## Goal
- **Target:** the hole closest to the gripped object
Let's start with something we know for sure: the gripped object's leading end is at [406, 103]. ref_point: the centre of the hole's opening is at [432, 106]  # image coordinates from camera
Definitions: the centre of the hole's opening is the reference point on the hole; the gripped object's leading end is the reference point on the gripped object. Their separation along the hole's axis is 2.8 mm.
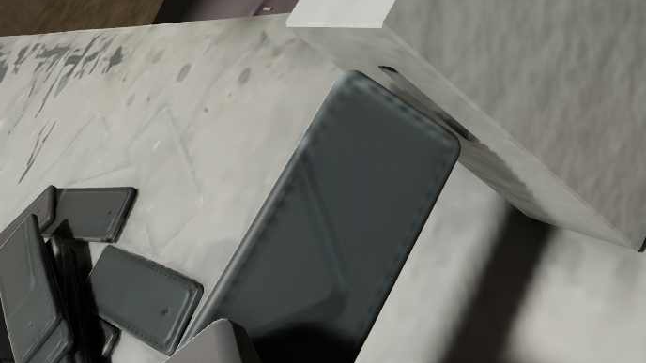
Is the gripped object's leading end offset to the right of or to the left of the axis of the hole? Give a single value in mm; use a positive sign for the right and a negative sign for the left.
-3.7
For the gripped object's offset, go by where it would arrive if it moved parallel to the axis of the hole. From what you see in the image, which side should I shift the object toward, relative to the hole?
The right
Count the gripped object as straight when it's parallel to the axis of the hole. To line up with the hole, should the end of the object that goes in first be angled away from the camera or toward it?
toward
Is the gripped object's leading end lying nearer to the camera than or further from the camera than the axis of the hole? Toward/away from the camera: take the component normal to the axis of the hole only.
nearer
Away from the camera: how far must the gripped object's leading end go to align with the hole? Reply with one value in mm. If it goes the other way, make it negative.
4.3
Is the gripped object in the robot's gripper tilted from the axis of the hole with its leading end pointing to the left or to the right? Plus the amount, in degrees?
0°
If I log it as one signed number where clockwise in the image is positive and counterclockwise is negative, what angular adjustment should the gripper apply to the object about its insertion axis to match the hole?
21°
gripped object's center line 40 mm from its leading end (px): [272, 345]
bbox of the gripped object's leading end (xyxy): [347, 63, 464, 141]
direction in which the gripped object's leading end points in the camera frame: [0.47, -0.84, 0.27]
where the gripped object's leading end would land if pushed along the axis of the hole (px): [414, 88]
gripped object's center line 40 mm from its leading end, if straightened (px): [273, 343]
